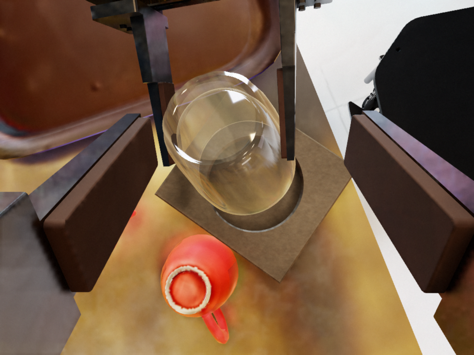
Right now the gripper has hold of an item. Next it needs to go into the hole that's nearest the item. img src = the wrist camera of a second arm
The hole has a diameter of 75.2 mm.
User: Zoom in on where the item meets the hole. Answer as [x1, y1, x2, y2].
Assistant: [120, 60, 340, 280]
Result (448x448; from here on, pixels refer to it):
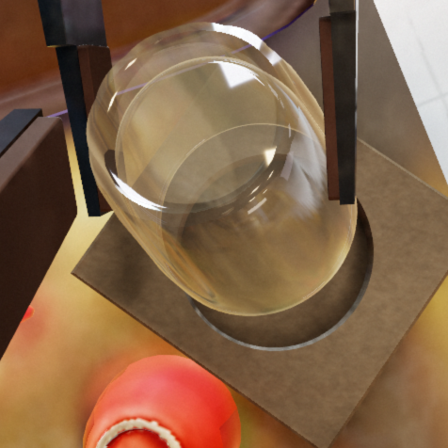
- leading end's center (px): [253, 214]
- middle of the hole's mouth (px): [274, 251]
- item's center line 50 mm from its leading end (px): [218, 164]
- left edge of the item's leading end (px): [156, 220]
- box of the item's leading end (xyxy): [156, 121, 356, 316]
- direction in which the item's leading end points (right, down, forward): [0.22, 0.25, 0.94]
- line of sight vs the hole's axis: 4°
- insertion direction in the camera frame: [0.03, 0.08, 1.00]

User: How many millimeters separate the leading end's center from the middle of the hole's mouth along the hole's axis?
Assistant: Can't tell exactly when looking along the axis: about 3 to 27 mm. A look from the side would settle it.
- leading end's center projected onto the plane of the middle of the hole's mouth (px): [253, 218]
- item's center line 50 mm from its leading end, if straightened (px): [251, 193]

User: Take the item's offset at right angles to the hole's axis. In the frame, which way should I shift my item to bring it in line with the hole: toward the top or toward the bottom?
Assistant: bottom

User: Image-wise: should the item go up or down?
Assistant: Down

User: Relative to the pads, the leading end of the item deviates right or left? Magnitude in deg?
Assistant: 0°

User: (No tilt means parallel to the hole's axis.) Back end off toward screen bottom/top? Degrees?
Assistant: Toward screen top, 10°

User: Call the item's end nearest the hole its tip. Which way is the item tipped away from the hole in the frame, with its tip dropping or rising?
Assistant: dropping
